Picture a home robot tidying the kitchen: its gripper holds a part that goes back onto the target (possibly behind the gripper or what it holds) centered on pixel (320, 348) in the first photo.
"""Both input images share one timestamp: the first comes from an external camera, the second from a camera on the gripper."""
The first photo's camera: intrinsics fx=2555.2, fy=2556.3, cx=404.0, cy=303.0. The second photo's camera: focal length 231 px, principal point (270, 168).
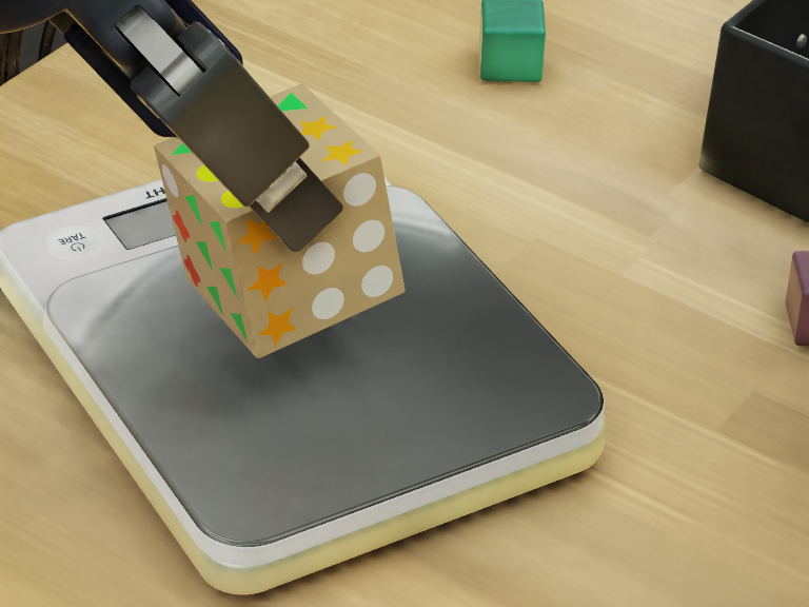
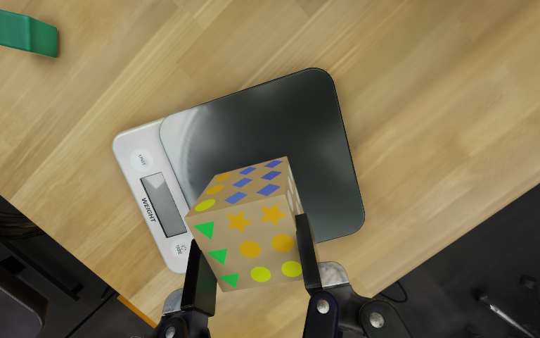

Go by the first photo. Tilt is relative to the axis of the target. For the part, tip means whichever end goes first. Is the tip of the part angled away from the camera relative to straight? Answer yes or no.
no
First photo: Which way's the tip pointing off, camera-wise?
Toward the camera.
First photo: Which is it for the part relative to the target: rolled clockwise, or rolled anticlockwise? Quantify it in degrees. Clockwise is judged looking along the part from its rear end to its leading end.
0 deg
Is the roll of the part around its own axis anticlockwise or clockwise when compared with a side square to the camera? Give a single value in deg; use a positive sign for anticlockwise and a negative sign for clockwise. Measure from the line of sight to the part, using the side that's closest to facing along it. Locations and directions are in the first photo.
20
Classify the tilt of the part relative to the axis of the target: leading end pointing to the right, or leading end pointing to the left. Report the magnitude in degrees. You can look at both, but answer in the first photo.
right, 10 deg
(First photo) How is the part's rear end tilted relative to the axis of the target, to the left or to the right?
left
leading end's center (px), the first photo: (294, 286)
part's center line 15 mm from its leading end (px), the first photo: (286, 250)
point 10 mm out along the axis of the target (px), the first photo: (320, 325)
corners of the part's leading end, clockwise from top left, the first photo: (186, 279), (329, 217), (405, 292), (257, 360)
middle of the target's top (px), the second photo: (265, 177)
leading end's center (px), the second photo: (261, 198)
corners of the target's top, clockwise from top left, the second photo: (150, 120), (329, 60), (369, 230), (214, 271)
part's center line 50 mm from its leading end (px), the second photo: (251, 242)
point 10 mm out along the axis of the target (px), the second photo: (265, 181)
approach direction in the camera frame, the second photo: [0.02, -0.23, 0.97]
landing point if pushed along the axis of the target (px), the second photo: (263, 187)
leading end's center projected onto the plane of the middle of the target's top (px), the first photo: (294, 347)
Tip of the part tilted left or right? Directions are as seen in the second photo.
Right
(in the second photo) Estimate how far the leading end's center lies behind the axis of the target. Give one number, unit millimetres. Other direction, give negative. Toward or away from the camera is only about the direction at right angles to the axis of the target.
8.7
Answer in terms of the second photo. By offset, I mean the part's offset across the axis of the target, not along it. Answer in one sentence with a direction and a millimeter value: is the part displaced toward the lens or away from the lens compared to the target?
It is displaced 8.7 mm away from the lens.
